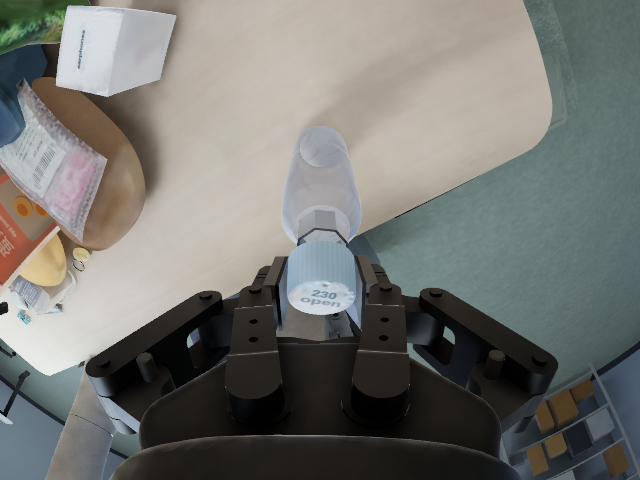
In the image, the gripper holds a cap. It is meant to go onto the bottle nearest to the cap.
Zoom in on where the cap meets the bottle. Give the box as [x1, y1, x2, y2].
[260, 200, 390, 330]
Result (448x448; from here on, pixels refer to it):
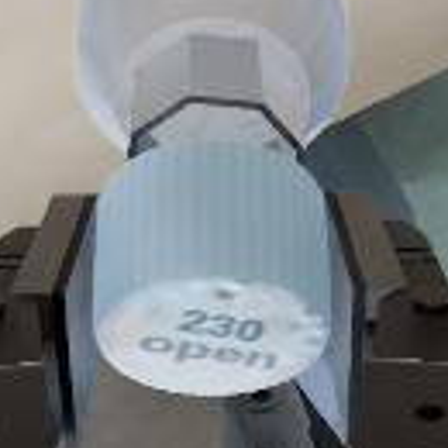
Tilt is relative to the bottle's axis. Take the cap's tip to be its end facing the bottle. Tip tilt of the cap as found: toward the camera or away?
As found, the tip is tilted 13.3° toward the camera.
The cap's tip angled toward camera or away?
toward
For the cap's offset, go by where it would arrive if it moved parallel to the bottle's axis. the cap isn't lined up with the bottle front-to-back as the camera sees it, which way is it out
back, away from the camera
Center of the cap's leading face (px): (211, 212)
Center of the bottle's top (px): (214, 172)
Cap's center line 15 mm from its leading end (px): (211, 297)
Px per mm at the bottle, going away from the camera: 5.3
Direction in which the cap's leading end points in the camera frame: [0.00, -0.75, 0.67]
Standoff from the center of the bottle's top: 6.5 mm
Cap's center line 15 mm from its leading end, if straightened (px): (212, 280)
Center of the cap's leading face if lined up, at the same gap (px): (215, 198)
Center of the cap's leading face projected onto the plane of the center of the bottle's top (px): (211, 185)
